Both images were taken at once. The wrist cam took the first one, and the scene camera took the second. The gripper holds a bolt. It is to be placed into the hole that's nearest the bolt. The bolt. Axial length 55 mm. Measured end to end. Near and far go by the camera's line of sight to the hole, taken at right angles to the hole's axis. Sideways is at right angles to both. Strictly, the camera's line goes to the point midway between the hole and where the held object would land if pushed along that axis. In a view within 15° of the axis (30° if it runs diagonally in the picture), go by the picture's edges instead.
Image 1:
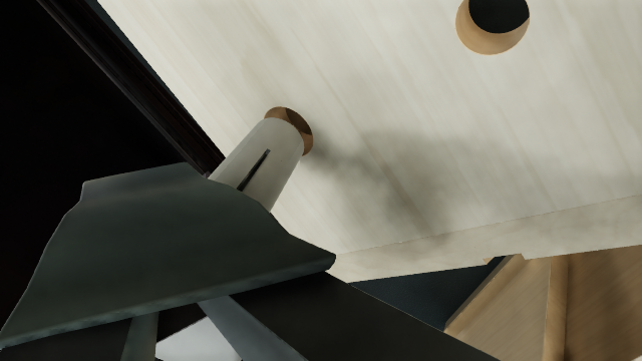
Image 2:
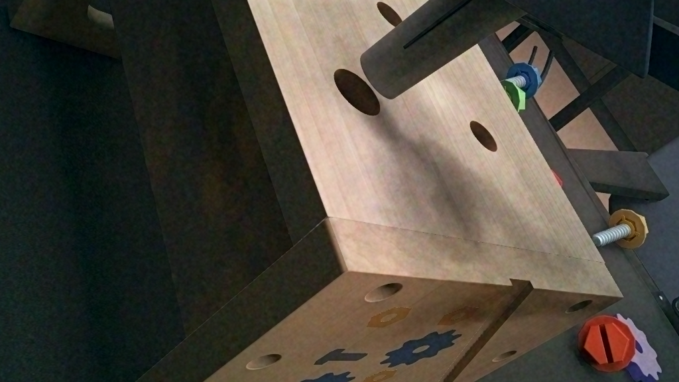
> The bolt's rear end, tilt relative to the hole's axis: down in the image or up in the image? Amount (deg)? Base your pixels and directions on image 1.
6 deg down

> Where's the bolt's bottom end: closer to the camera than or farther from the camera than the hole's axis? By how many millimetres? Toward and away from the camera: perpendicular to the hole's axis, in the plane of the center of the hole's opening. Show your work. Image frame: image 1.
Image 1: leading end at (279, 140), hole at (287, 132)
Image 2: leading end at (377, 76), hole at (357, 91)
Let g be the gap along the axis, d the offset away from image 1's camera, and s the offset downward in image 1
s ≈ -0.1 mm
In image 1 it looks 3.1 mm out along the axis: 0.71 g + 0.7 d = 3.1
In image 2 it looks 6.5 mm out along the axis: 0.9 g - 0.37 d - 0.21 s = 6.5
Solving: g = 6.4 mm, d = -2.0 mm
Final answer: 2.0 mm closer

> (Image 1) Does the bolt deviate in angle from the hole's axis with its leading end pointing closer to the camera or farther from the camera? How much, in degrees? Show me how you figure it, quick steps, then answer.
If it were straight, the bolt would be seen about 47° from end-on
It's seen about 42° from end-on
Its rear end leans 47 - 42 = 5° closer to the camera, so its leading end points farther from the camera
Final answer: 5 deg farther
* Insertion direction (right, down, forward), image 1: [0.45, -0.58, 0.68]
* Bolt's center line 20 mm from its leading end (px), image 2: (438, 32)
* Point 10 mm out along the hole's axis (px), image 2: (382, 66)
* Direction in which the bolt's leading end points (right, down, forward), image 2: [-0.73, 0.48, 0.49]
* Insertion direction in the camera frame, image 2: [-0.63, 0.57, 0.53]
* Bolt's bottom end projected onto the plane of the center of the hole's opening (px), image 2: (362, 92)
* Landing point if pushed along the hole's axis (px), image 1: (291, 128)

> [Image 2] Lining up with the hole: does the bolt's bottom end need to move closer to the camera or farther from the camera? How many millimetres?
1.8 mm closer
